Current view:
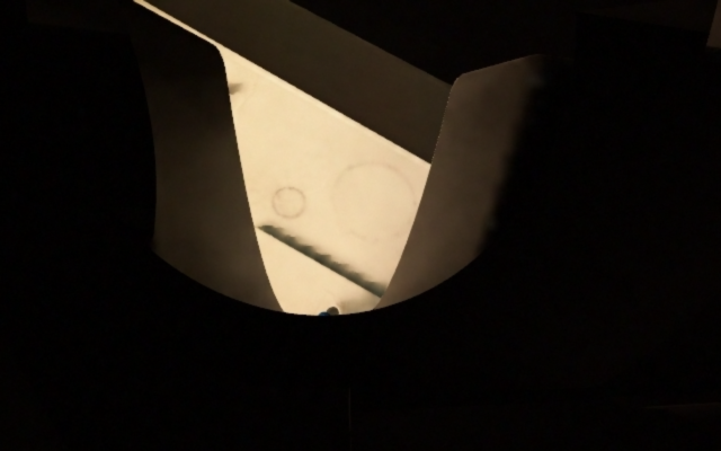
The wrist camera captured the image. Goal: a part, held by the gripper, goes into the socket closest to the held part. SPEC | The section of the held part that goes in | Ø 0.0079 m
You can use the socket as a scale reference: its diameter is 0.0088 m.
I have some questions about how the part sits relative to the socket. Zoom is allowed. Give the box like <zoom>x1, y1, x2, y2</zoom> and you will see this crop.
<zoom>270, 250, 390, 370</zoom>
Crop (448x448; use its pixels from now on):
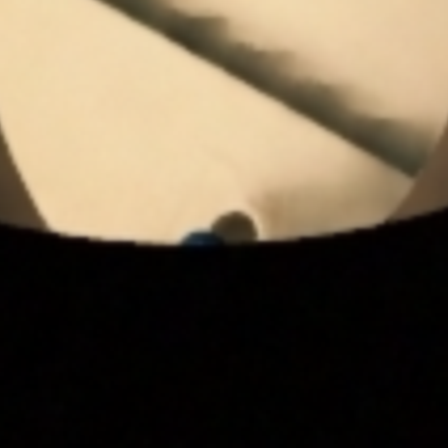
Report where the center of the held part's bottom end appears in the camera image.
[201, 256]
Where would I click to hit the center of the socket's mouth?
[235, 241]
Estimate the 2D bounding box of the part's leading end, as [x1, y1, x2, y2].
[173, 228, 228, 283]
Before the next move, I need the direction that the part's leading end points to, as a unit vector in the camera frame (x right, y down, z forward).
[-0.16, 0.01, 0.99]
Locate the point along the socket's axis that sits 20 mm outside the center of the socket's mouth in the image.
[241, 251]
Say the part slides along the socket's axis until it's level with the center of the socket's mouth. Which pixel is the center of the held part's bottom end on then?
[199, 247]
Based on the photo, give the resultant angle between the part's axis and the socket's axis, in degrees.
14 deg
